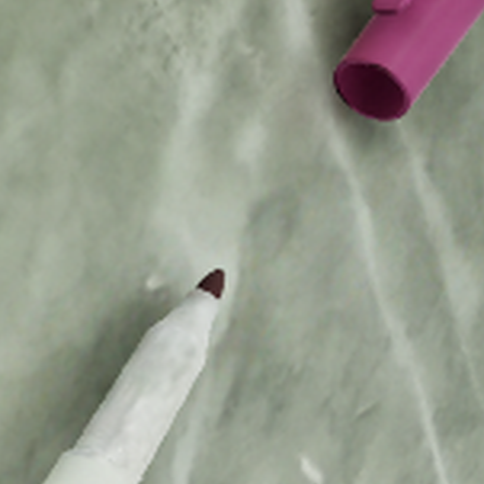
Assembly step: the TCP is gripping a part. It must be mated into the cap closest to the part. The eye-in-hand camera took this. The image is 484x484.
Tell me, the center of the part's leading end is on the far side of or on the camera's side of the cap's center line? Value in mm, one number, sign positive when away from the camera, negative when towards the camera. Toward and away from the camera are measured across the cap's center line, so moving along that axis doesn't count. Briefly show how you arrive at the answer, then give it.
Leading end at (221, 270), cap at (370, 91)
Gap along the axis ≈ 32.8 mm
Pushed straight in, it lands at (359, 83)
Its miss has a component of 0.3 px towards the camera
Scale that way ≈ 4.94 px/mm
Offset = 0.3 / 4.94 = 0.1 mm
=> -0.1
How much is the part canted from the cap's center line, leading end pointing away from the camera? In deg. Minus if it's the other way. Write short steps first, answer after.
If it were straight, the part would be seen about 62° from end-on
It's seen about 50° from end-on
Its back end leans 62 - 50 = 12° towards the camera, so its leading end points away from the camera
=> 12
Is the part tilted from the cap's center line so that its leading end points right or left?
left
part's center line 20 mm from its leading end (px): (153, 384)
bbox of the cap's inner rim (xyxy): [337, 63, 404, 117]
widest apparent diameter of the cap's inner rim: 73 px
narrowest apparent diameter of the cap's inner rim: 46 px
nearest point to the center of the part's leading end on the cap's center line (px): (232, 278)
